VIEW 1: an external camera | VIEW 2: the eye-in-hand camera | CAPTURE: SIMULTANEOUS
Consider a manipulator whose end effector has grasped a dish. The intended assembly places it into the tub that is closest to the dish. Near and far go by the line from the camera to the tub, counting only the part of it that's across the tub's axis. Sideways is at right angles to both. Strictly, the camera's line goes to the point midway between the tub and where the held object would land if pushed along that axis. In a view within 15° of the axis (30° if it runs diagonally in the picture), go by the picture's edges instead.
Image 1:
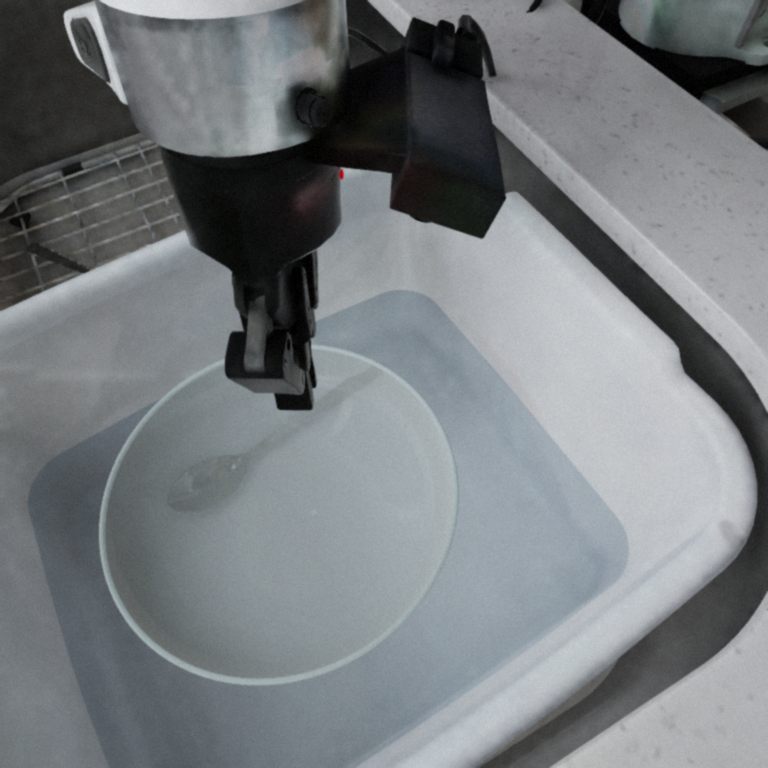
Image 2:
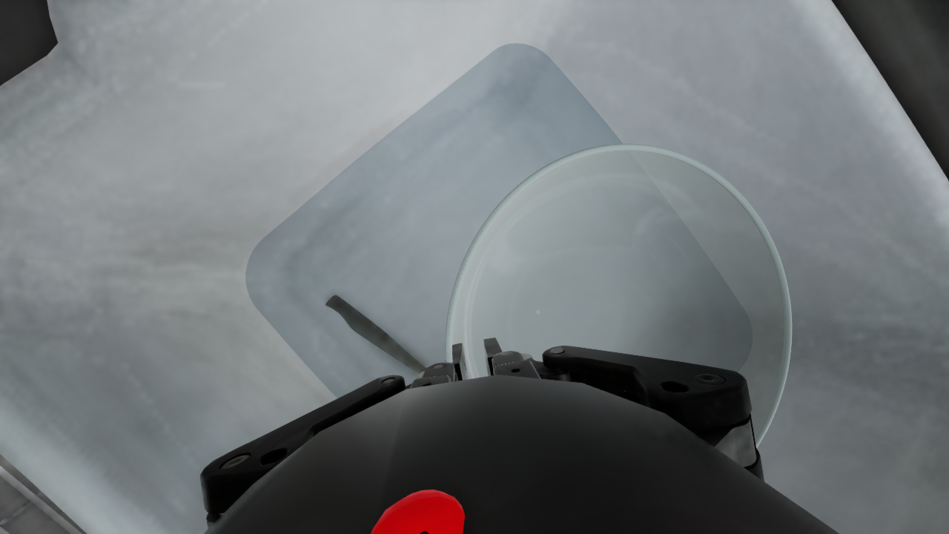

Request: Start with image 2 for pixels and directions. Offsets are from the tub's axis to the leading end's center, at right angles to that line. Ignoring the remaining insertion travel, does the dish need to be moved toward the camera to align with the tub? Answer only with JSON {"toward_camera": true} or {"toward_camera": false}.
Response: {"toward_camera": true}
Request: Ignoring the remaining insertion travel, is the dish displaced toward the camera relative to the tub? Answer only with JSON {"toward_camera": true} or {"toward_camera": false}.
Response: {"toward_camera": false}
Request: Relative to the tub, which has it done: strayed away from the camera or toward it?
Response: away
